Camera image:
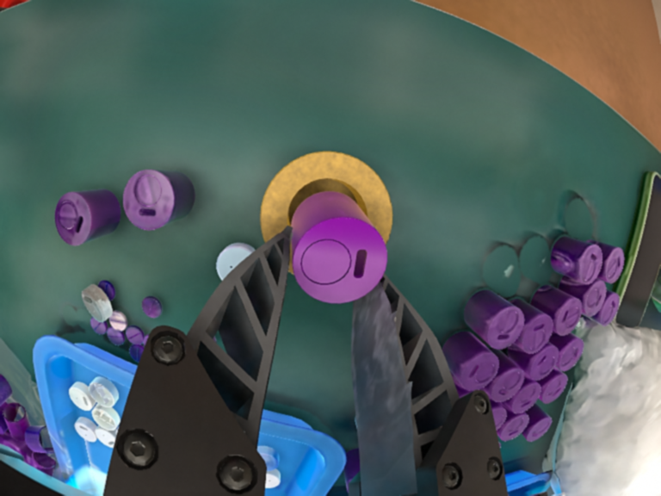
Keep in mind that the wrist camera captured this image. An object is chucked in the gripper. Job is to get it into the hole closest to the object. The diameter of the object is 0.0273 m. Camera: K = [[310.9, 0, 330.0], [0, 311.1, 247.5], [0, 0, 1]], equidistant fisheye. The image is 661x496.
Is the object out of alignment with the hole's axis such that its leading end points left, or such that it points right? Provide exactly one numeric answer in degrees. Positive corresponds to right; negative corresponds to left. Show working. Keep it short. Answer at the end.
Leading end at (328, 227)
30 mm back along its center line: (341, 263)
If it were straight, that would be at (338, 243)
The difference has a component of 3.1 px right
At about 3.56 px/mm, that's 3.1 / 3.56 = 0.9 mm
Its back end leans asin(0.9 / 30) = 2° that way, so its leading end points left
Answer: -2

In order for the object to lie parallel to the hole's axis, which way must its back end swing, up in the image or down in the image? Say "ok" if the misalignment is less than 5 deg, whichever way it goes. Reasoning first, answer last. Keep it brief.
Leading end at (328, 227)
30 mm back along its center line: (341, 263)
If it were straight, that would be at (338, 243)
The difference has a component of 20.6 px down in the image
At about 3.49 px/mm, that's 20.6 / 3.49 = 5.9 mm
Its back end leans asin(5.9 / 30) = 11° that way, so its leading end points up in the image
Answer: Up

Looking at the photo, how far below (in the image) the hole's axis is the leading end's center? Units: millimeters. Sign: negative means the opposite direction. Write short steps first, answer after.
Leading end at (328, 227), hole at (327, 219)
Gap along the axis ≈ 5.6 mm
Pushed straight in, it lands at (326, 224)
Its miss has a component of 5.8 px down in the image
Scale that way ≈ 2.56 px/mm
Offset = 5.8 / 2.56 = 2.3 mm
Answer: 2.3

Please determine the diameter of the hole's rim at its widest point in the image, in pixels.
81 px

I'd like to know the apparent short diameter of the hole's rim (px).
79 px

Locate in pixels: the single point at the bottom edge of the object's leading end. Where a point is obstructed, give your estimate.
(327, 260)

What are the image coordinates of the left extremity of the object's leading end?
(290, 228)

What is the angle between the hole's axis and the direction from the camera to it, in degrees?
9 deg

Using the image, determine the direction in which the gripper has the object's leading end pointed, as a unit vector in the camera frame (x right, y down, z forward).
[-0.13, -0.40, 0.91]

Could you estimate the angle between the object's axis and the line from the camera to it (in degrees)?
21 deg
